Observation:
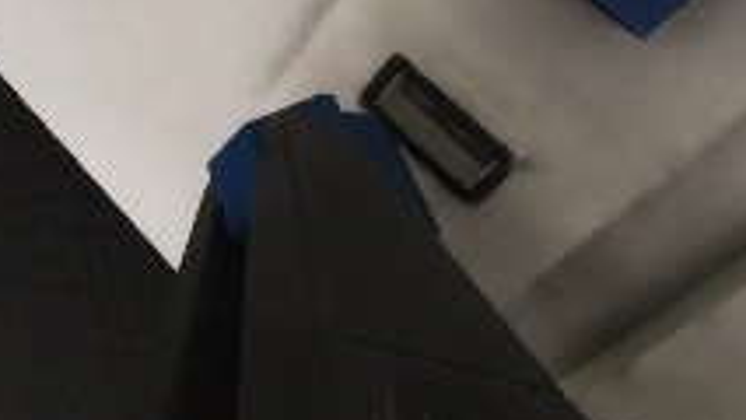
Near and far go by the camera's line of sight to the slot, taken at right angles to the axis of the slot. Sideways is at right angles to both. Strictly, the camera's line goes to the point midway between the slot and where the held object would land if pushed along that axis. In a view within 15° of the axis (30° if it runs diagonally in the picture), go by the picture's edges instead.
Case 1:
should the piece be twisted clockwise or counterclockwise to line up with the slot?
counterclockwise
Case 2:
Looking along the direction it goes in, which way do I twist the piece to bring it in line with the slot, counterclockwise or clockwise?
Twist it 6° counterclockwise.
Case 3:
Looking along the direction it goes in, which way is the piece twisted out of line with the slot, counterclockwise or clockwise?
It's twisted 6° clockwise out of line.
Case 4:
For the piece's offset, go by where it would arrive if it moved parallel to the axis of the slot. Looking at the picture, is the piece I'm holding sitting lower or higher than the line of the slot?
lower
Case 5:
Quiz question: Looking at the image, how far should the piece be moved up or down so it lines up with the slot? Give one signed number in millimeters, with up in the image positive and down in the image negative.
+2 mm
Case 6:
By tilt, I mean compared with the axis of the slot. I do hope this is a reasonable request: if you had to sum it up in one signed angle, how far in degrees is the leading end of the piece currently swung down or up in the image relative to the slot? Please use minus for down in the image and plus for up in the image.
-28°
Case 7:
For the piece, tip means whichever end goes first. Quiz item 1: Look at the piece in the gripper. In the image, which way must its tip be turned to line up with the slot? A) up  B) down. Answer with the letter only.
A
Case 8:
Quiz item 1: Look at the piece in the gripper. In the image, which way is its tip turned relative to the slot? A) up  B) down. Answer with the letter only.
B
